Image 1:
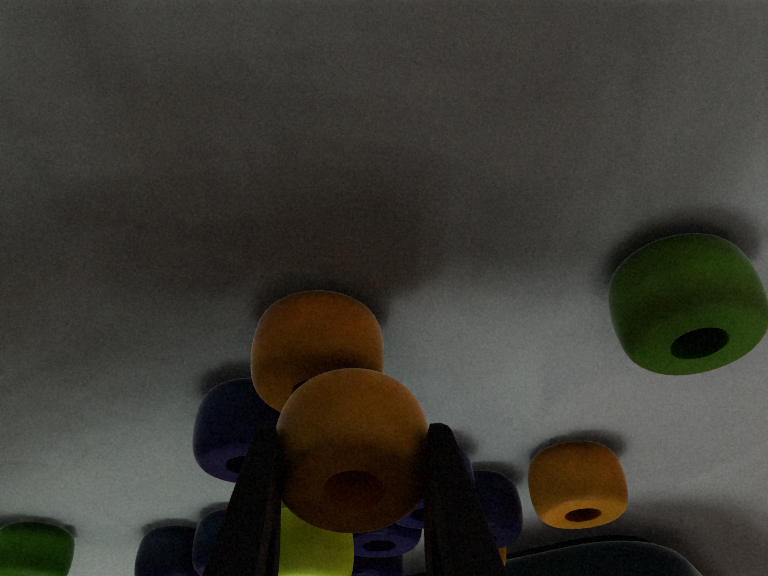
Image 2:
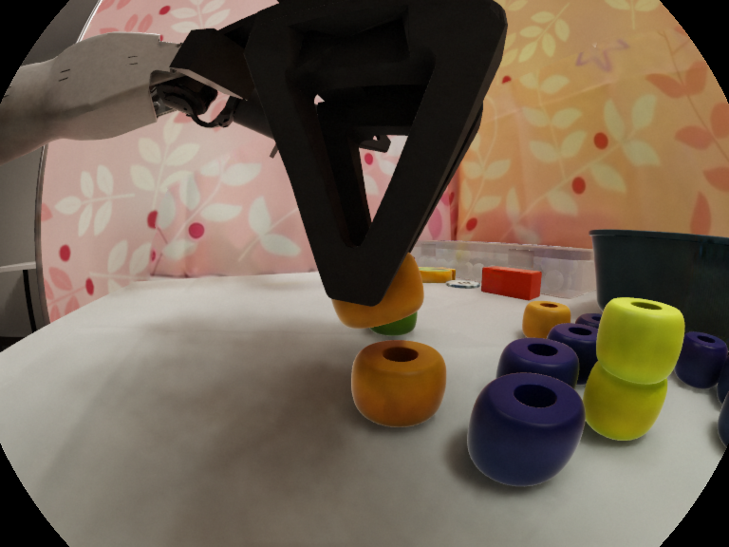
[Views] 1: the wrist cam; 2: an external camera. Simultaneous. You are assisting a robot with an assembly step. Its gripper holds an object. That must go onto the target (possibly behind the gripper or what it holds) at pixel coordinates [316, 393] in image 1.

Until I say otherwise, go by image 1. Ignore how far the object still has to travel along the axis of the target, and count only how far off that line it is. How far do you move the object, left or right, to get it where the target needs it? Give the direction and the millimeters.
7.2 mm left
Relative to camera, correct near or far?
Far
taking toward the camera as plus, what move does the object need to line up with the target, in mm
-7.2 mm
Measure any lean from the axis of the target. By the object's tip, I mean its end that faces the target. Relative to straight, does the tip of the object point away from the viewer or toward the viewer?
away
